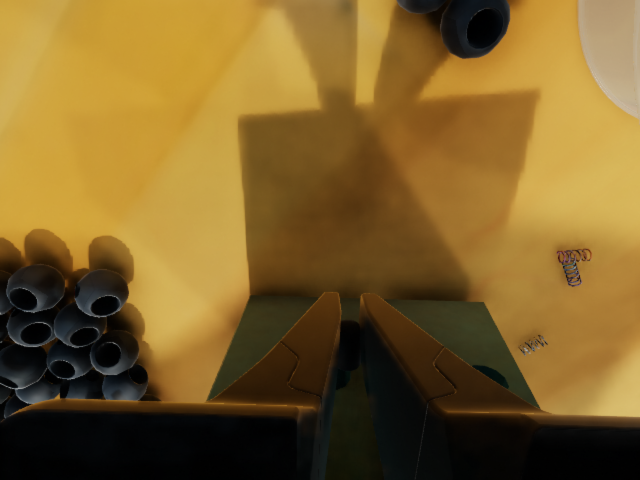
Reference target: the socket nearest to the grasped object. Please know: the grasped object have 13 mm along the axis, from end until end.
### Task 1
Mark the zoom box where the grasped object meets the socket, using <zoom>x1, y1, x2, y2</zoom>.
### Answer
<zoom>300, 320, 420, 440</zoom>
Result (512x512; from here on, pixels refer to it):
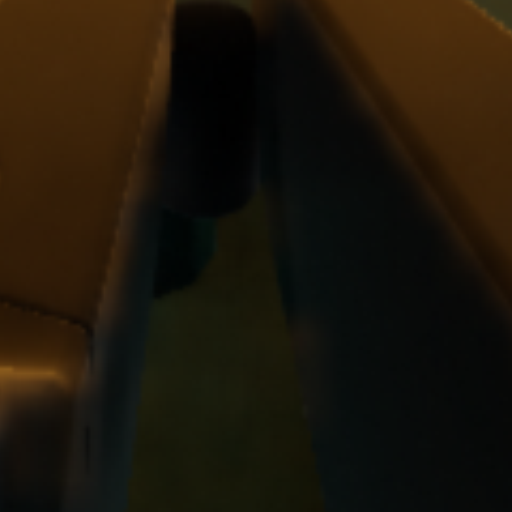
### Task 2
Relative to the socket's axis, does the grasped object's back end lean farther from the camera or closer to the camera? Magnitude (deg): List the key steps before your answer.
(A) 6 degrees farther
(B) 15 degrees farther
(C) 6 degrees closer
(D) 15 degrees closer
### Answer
If it were straight, the grasped object would be seen about 46° from end-on
It's seen about 52° from end-on
Its back end leans 52 - 46 = 6° farther from the camera, so its leading end points closer to the camera
=> A
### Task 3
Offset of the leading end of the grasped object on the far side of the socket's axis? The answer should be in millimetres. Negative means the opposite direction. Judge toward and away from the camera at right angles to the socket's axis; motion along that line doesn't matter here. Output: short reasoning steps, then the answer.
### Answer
Leading end at (202, 184), socket at (128, 231)
Gap along the axis ≈ 7.0 mm
Pushed straight in, it lands at (200, 259)
Its miss has a component of 26.0 px closer to the camera
Scale that way ≈ 10.72 px/mm
Offset = 26.0 / 10.72 = 2.4 mm
=> -2.4
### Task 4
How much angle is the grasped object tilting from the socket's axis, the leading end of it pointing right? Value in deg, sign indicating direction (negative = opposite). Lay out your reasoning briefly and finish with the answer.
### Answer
Leading end at (202, 184)
10 mm back along its center line: (206, 61)
If it were straight, that would be at (205, 70)
The difference has a component of 1.5 px right
At about 15.11 px/mm, that's 1.5 / 15.11 = 0.1 mm
Its back end leans asin(0.1 / 10) = 1° that way, so its leading end points left
=> -1
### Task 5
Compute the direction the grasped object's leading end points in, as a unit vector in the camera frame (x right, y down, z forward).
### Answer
[0.00, 0.94, 0.35]
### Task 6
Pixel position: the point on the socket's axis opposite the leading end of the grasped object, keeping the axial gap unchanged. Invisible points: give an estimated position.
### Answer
(127, 157)
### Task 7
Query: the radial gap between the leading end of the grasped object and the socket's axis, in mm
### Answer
5.8
